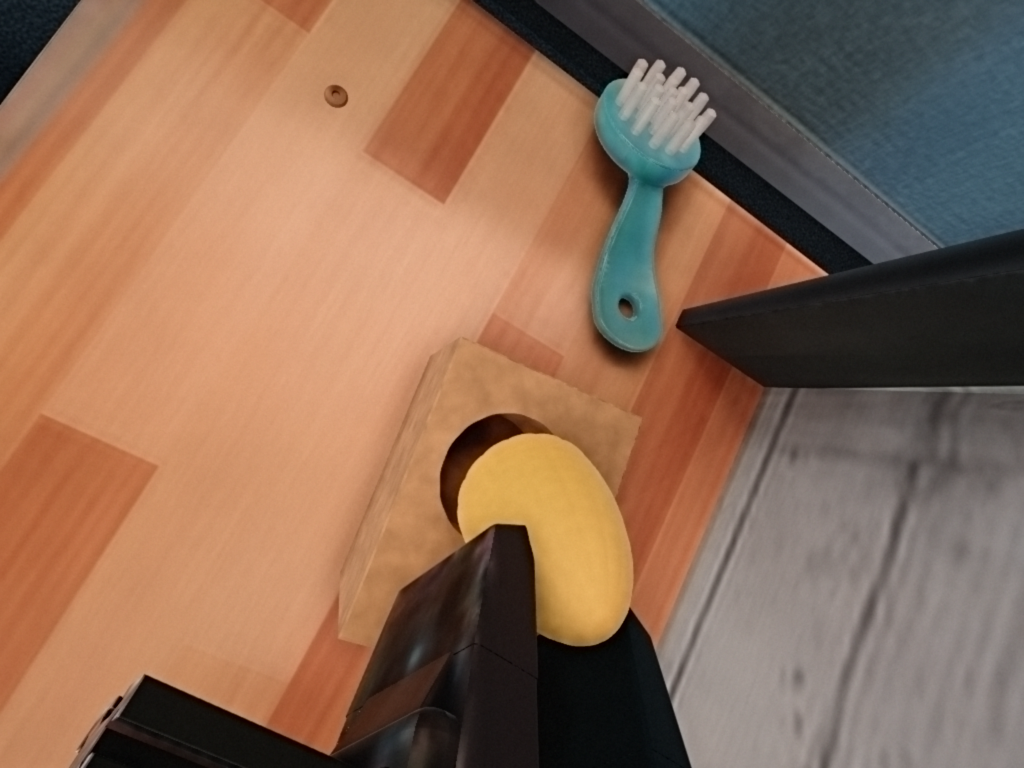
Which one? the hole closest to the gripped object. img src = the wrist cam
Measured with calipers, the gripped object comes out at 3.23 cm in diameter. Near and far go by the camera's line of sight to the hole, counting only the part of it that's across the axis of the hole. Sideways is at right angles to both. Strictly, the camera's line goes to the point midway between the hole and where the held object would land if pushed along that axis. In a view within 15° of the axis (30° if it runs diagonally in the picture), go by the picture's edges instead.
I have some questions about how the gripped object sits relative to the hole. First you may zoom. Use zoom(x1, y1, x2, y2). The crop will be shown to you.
zoom(340, 350, 680, 690)
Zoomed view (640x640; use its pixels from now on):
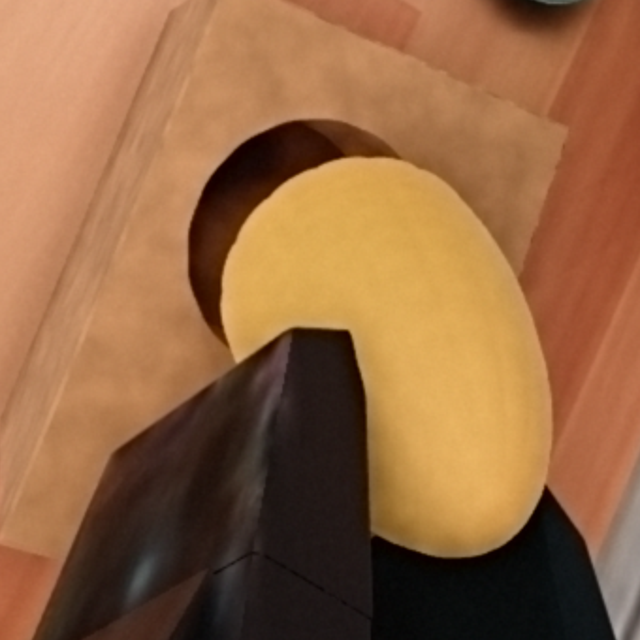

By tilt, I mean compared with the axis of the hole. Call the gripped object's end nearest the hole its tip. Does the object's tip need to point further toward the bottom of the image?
Yes

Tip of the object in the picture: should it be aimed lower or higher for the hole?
lower

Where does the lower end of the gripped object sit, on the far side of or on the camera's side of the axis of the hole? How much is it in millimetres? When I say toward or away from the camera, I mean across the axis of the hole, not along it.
3.0 mm to the far side

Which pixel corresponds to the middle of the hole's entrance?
(315, 247)

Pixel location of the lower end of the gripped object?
(356, 286)

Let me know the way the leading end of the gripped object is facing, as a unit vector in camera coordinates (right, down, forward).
[-0.22, -0.21, 0.95]

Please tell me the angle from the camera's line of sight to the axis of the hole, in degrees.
19

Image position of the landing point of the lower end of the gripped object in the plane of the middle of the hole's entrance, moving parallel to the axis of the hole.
(328, 272)

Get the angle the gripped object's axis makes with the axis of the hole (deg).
15
